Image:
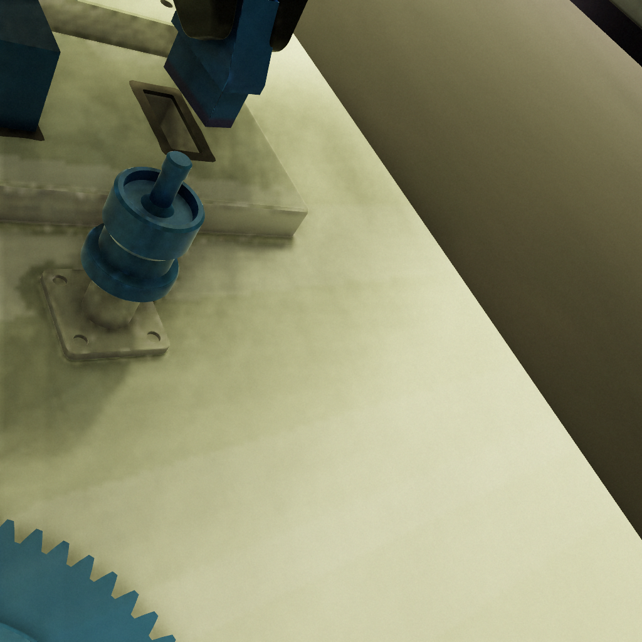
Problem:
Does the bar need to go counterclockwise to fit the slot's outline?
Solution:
No
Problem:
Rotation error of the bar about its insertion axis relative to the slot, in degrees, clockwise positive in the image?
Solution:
-9
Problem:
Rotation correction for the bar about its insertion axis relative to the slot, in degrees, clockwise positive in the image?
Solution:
+9
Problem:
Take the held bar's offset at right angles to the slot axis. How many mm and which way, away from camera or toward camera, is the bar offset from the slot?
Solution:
0.8 mm away from the camera.
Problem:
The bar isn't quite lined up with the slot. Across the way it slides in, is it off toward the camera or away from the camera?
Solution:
away
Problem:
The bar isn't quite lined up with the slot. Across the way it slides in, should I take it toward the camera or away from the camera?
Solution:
toward
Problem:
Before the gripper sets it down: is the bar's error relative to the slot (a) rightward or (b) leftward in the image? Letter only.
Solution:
a
